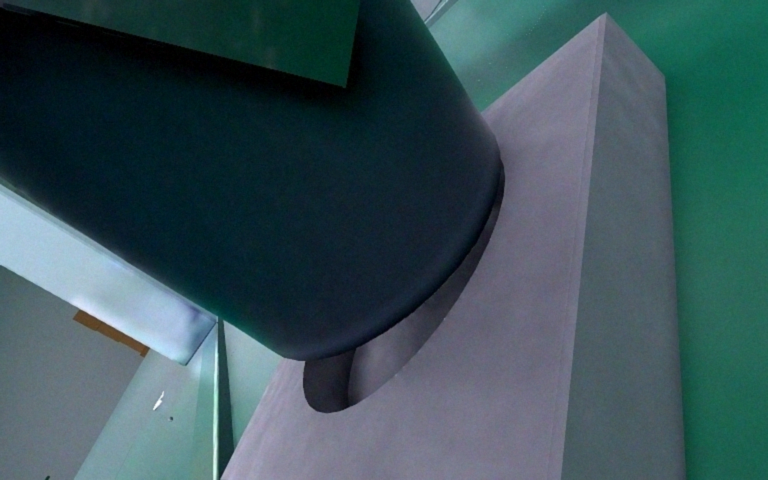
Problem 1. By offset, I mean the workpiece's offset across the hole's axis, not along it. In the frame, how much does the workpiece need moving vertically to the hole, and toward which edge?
5 mm, toward the bottom edge

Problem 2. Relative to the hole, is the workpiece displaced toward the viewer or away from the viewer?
Away from the viewer

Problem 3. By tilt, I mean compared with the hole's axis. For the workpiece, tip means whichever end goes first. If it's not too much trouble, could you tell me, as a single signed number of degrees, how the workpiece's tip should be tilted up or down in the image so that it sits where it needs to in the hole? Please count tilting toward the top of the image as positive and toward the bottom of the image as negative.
+7°

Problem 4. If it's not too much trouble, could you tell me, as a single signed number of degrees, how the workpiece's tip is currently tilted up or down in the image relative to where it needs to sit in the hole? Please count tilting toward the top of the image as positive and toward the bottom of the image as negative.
-7°

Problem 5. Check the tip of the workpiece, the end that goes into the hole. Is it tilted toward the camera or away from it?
Away from it

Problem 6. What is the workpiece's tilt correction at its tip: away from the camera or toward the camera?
The tip needs 15° toward the camera.
